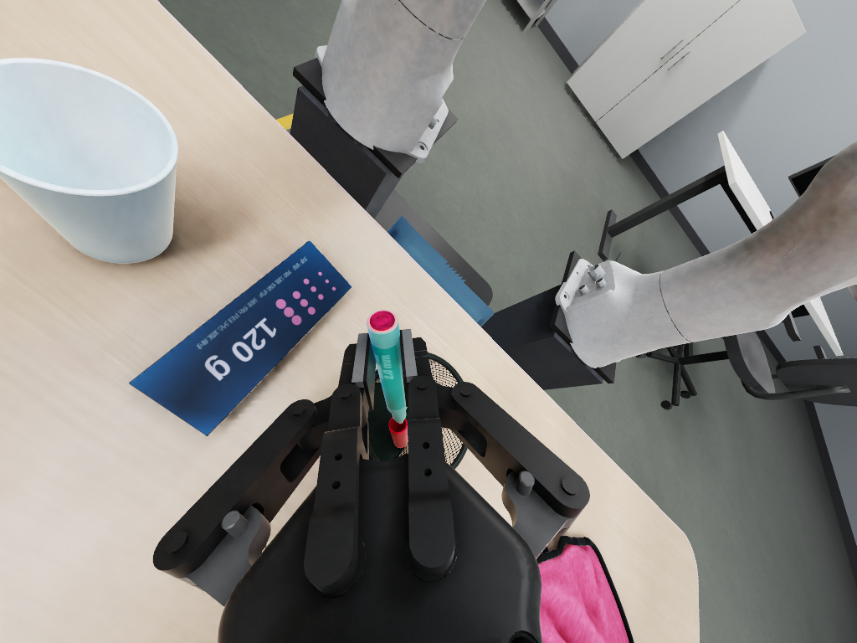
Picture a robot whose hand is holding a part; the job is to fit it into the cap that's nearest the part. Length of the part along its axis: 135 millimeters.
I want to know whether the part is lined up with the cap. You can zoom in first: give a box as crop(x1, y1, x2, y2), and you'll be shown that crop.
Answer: crop(360, 380, 460, 480)
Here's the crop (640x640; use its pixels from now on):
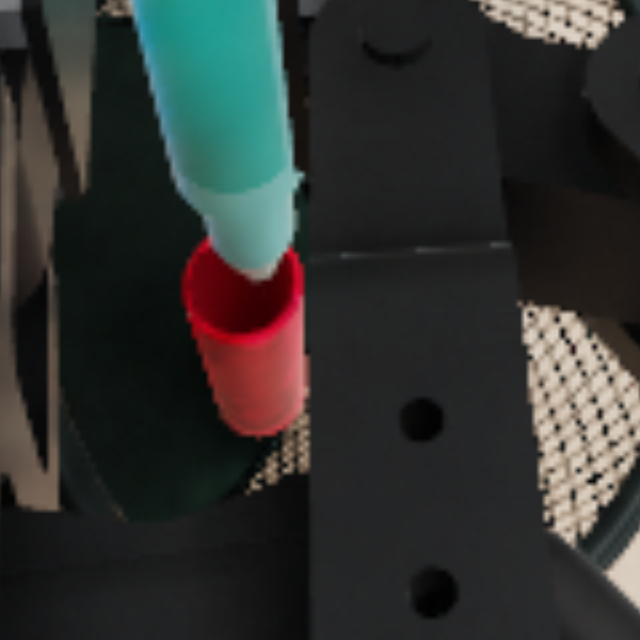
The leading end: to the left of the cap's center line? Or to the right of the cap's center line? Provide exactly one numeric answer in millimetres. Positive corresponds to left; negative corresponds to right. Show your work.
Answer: Leading end at (260, 270), cap at (242, 282)
Gap along the axis ≈ 6.8 mm
Pushed straight in, it lands at (262, 290)
Its miss has a component of 19.0 px right
Scale that way ≈ 7.4 px/mm
Offset = 19.0 / 7.4 = 2.6 mm
Answer: -2.6
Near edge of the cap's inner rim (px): (250, 332)
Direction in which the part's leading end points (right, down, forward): [0.00, 0.64, 0.77]
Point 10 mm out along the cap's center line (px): (237, 253)
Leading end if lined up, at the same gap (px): (239, 262)
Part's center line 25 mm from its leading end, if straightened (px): (248, 192)
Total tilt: 1°
